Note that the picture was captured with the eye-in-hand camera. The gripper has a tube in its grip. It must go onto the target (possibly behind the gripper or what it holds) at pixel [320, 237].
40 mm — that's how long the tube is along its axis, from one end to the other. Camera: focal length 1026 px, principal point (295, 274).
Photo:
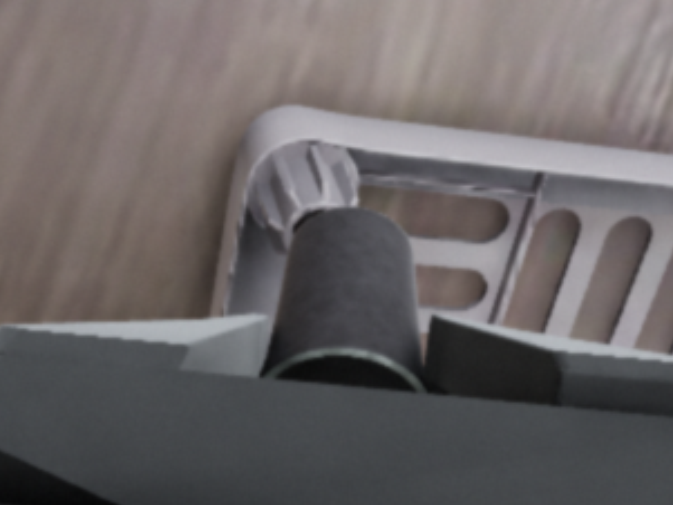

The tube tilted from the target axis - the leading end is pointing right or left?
right

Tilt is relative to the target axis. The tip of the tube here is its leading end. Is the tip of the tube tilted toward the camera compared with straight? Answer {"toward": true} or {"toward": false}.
{"toward": true}

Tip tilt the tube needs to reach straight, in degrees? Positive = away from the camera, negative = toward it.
+4°
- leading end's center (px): (351, 253)
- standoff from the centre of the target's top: 10.9 mm
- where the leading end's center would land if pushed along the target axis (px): (340, 225)
